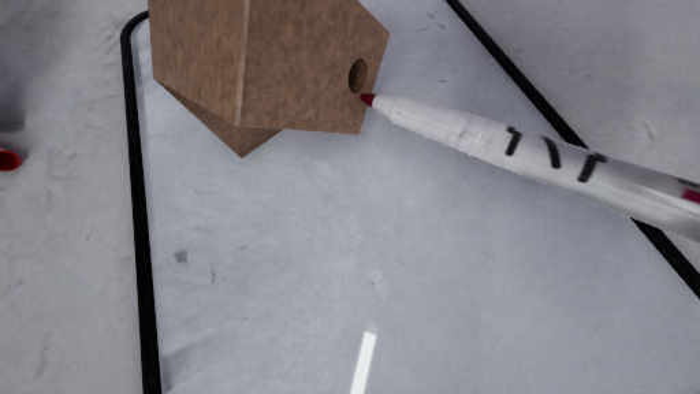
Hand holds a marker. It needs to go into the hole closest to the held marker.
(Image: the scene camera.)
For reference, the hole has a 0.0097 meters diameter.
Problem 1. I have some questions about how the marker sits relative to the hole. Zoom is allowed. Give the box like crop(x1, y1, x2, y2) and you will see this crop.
crop(320, 40, 460, 180)
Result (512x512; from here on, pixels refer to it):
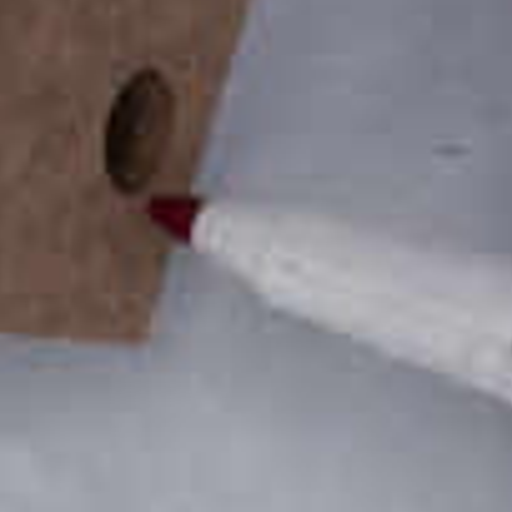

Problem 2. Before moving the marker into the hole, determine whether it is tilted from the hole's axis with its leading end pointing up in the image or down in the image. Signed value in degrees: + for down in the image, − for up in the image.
-0.7

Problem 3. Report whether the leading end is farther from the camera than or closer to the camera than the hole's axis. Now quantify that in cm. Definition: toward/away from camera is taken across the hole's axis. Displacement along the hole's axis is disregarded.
Farther, 0.31 cm

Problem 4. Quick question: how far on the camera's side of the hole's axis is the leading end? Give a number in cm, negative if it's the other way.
-0.31

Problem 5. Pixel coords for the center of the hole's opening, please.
(140, 134)

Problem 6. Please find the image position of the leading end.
(150, 206)

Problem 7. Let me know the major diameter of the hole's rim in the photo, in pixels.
129 px

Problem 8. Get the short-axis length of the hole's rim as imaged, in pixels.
66 px

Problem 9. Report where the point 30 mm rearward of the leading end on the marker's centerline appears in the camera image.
(467, 315)

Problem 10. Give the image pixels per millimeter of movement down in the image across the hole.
13.2

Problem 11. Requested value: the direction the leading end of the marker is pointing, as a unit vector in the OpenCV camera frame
[-0.76, -0.47, 0.44]

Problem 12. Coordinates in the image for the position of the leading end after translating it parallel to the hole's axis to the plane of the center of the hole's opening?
(142, 204)
